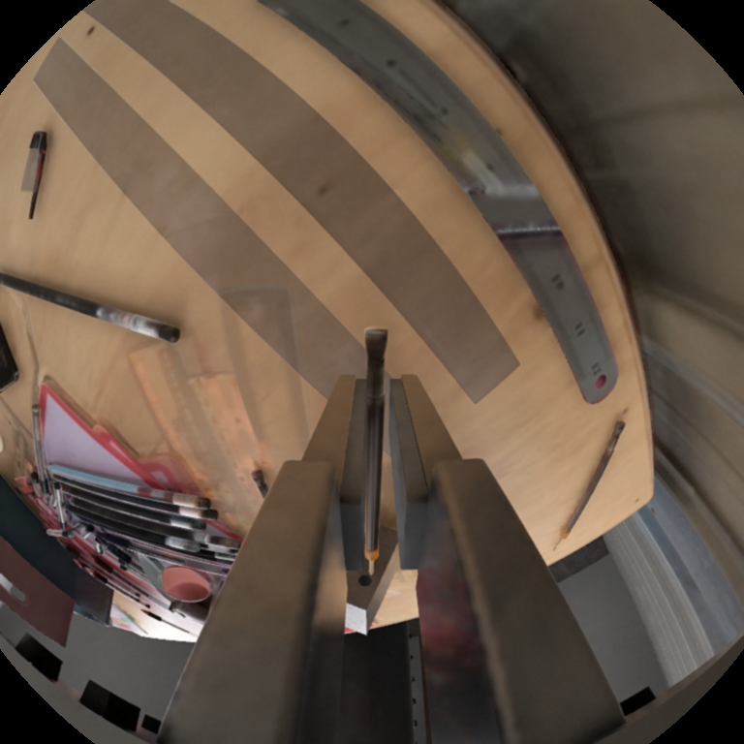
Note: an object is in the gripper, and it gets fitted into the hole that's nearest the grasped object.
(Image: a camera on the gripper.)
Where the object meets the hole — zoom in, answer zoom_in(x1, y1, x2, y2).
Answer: zoom_in(320, 530, 420, 630)
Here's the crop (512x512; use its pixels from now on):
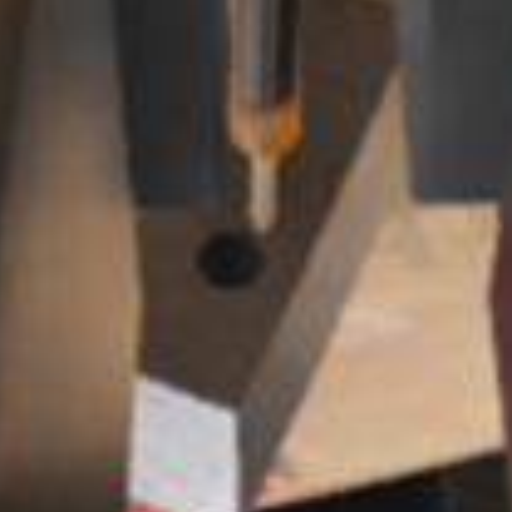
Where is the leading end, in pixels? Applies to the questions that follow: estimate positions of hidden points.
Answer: (262, 228)
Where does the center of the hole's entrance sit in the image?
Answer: (231, 260)
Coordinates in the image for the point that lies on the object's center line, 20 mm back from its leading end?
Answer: (264, 135)
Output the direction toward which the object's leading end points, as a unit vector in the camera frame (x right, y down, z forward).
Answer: [-0.01, 0.89, 0.46]
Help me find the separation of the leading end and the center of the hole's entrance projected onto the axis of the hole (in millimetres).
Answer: 1.7
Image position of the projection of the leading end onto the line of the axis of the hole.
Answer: (230, 253)
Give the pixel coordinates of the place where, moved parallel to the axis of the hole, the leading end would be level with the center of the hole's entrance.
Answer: (261, 235)
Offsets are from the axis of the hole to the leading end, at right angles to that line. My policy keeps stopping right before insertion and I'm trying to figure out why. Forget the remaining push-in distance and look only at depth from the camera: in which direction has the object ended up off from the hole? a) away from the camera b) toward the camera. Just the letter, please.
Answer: a
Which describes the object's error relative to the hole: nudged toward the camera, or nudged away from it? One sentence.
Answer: It's nudged away from the camera.
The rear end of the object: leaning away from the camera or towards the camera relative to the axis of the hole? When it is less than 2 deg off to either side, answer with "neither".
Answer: neither
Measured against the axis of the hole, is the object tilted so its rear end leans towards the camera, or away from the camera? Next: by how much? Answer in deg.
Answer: 0.0 deg
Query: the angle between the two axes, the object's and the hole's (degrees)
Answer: 0.0
